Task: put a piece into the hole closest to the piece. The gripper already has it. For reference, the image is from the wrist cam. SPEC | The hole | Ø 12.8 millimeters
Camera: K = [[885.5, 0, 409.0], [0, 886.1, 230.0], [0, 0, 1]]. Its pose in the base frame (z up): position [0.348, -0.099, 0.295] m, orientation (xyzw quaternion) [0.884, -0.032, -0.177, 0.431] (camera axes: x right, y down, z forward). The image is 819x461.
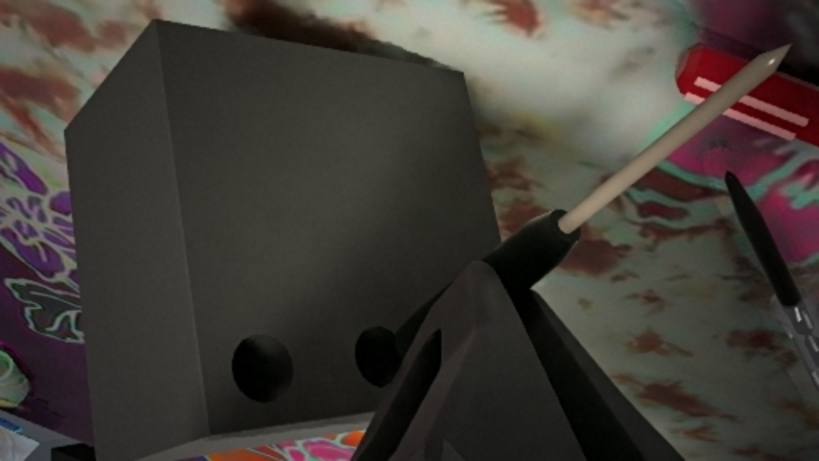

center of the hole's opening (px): (380, 356)
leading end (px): (411, 349)
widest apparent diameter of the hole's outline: 64 px
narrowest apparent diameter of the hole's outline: 50 px
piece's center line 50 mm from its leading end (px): (569, 222)
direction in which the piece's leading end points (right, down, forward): [-0.48, 0.49, 0.73]

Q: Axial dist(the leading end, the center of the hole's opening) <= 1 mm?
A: no
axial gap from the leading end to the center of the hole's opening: 12.0 mm
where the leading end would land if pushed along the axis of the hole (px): (375, 362)
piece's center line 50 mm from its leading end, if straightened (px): (608, 279)
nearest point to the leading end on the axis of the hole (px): (416, 343)

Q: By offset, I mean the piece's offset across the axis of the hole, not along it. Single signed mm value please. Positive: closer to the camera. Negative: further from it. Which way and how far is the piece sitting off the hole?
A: 1.7

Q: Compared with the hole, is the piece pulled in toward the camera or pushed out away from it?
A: Pulled in

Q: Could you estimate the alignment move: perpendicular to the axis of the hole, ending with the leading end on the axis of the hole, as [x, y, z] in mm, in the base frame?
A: [0.4, -0.6, -1.7]

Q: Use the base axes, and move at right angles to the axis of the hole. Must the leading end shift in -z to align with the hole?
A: yes

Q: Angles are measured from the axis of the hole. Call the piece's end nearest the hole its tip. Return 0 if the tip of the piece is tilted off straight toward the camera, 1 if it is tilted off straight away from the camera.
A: 1

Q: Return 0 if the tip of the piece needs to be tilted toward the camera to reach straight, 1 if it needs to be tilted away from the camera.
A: 0

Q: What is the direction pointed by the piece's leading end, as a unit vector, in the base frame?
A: [-0.65, -0.75, 0.10]

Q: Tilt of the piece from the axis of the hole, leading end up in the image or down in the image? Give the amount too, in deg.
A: down, 12°

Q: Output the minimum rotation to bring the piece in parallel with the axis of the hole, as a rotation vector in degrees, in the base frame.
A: [4, -5, -11]
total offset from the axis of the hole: 1.9 mm
